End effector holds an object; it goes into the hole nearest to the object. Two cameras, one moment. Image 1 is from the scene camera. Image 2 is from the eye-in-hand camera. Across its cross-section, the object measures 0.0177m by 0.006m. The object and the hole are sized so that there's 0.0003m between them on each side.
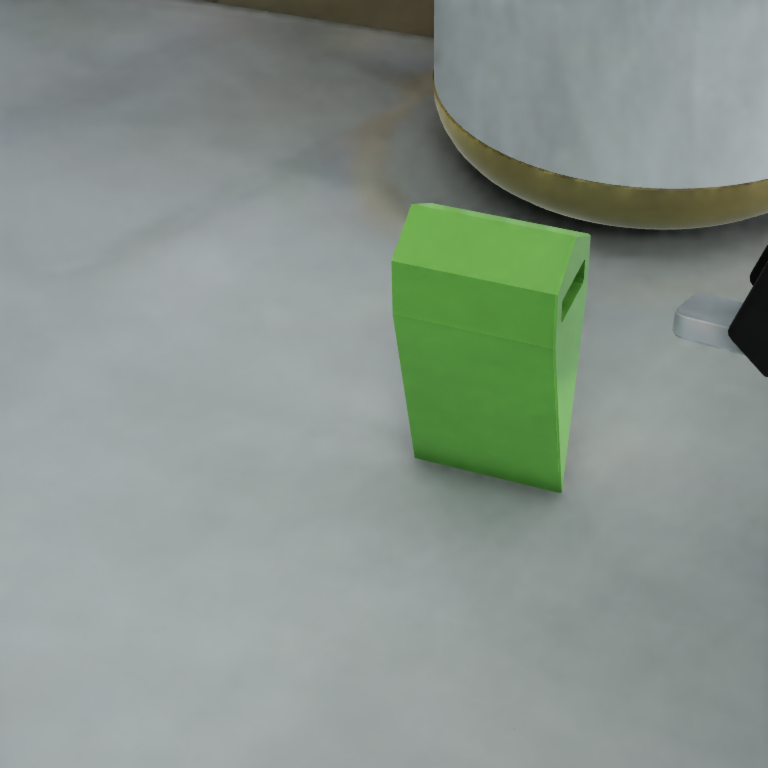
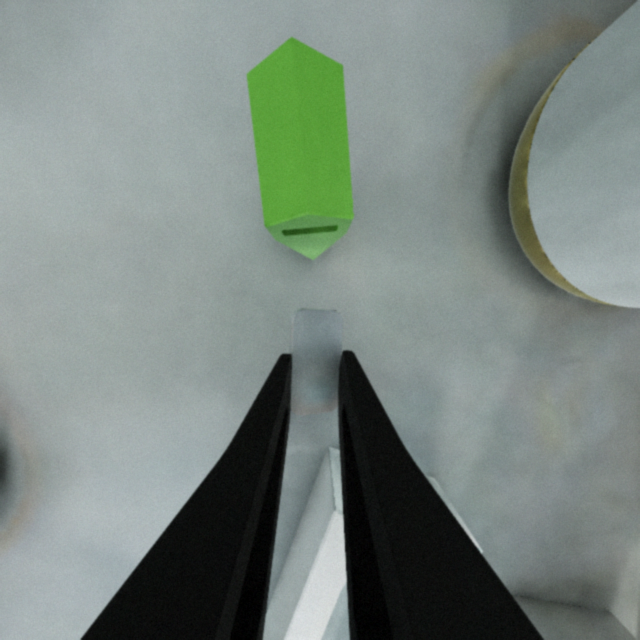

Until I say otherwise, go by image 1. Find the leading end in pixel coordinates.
[682, 313]

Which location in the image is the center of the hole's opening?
[573, 291]

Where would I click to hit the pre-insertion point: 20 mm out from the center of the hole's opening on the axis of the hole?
[656, 308]

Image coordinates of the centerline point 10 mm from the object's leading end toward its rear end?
[723, 323]

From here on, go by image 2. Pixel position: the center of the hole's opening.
[310, 230]

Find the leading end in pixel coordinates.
[317, 308]

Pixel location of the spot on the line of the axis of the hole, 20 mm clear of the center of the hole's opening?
[315, 291]

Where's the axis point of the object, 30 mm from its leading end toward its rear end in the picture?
[313, 393]

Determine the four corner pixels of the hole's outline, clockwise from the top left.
[280, 230], [338, 225], [336, 231], [284, 236]

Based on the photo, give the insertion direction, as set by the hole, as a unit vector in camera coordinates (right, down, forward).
[-0.09, -0.99, -0.12]

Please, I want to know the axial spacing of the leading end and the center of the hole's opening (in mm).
25.9 mm

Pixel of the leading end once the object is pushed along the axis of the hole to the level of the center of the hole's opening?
[309, 230]

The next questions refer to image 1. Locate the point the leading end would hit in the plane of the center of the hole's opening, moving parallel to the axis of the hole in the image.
[573, 290]

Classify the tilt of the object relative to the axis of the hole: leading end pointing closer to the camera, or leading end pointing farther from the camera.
Farther

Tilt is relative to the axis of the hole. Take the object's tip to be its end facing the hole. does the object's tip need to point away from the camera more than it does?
no

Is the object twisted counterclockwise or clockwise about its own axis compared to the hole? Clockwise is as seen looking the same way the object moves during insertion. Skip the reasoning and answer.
Clockwise

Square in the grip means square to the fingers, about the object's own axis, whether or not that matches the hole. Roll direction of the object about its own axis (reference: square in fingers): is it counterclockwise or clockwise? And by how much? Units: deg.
Clockwise, 15°

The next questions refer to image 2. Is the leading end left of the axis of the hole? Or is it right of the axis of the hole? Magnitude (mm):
Left, 0.1 mm
